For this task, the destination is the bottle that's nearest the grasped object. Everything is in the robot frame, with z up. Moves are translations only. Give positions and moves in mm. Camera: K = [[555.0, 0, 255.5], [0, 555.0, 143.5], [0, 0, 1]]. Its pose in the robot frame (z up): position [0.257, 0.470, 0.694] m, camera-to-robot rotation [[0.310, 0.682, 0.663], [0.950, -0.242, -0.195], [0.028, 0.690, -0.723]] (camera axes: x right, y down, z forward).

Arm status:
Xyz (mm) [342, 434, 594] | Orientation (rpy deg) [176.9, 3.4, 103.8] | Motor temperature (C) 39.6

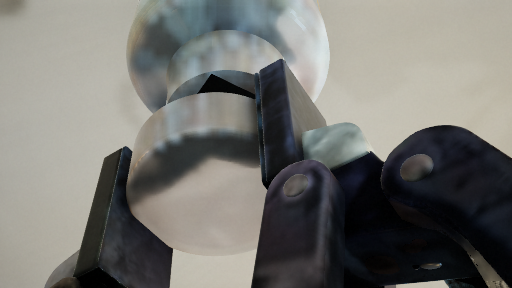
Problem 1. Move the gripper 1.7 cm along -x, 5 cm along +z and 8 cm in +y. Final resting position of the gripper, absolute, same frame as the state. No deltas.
[325, 514, 644]
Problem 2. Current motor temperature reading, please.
39.6 C
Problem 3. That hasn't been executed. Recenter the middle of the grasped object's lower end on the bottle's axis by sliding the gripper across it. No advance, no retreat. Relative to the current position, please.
[-3, 4, 0]
